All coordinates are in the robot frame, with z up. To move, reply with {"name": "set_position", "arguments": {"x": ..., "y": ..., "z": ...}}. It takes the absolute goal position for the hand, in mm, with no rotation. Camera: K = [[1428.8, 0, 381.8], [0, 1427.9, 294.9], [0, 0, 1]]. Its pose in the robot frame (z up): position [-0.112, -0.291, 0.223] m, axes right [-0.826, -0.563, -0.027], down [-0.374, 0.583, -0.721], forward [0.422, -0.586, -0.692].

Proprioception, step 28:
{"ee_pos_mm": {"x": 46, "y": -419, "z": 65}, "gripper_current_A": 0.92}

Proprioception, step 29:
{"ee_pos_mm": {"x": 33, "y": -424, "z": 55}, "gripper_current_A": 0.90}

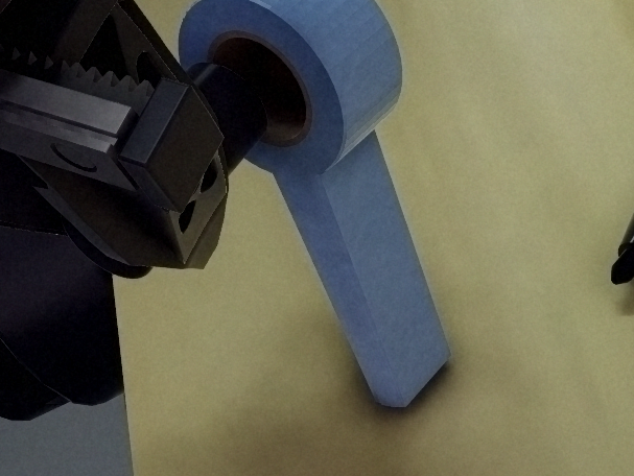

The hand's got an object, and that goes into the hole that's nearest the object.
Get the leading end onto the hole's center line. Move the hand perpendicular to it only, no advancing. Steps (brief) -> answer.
Now at {"x": 33, "y": -424, "z": 55}
Move by {"x": -6, "y": 0, "z": 3}
x: 33 - 6 = 27
y: -424 + 0 = -424
z: 55 + 3 = 58
Answer: {"name": "set_position", "arguments": {"x": 27, "y": -424, "z": 58}}

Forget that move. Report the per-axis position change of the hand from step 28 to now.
{"x": -13, "y": -5, "z": -10}

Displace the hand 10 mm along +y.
{"name": "set_position", "arguments": {"x": 33, "y": -414, "z": 55}}
